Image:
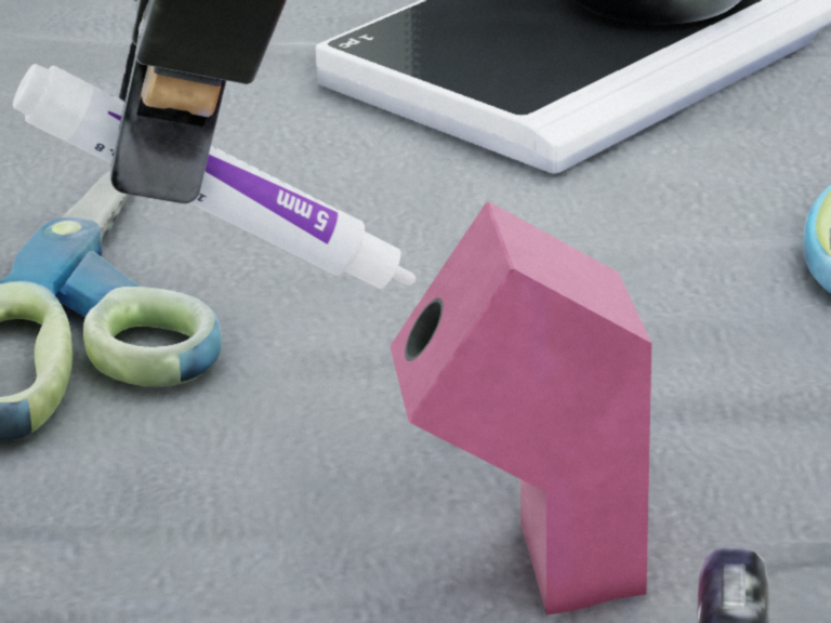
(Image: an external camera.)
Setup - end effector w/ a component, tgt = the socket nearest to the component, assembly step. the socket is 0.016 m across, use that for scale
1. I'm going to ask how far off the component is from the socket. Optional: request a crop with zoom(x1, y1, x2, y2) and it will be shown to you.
zoom(160, 70, 500, 410)
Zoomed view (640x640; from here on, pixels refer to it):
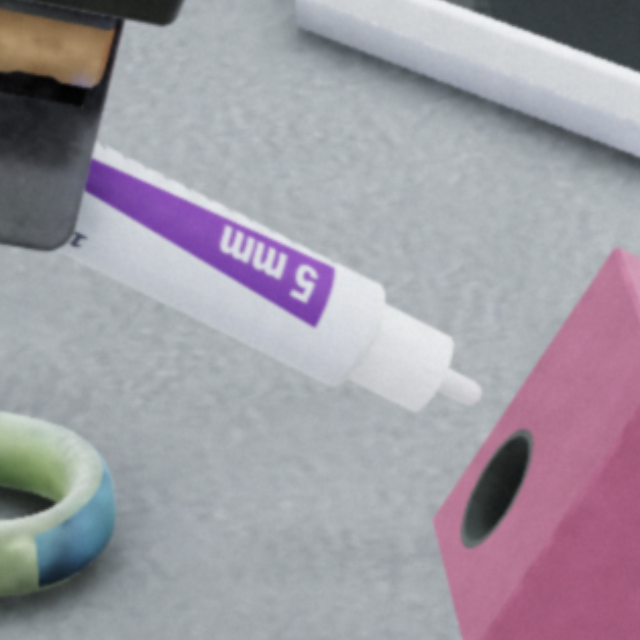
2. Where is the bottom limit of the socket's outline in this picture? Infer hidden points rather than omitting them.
(469, 540)
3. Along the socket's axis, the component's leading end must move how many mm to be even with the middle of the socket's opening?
8.0 mm
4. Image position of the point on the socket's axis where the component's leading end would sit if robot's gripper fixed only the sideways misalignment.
(447, 462)
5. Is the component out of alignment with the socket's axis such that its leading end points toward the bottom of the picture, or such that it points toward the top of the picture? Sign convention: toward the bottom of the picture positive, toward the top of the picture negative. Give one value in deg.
-1
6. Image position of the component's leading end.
(479, 398)
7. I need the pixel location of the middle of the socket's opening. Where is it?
(496, 488)
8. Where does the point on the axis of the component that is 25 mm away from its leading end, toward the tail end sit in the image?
(322, 319)
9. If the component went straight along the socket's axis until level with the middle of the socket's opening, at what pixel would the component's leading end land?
(529, 424)
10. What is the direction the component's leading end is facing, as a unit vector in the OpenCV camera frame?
[0.84, 0.42, 0.33]
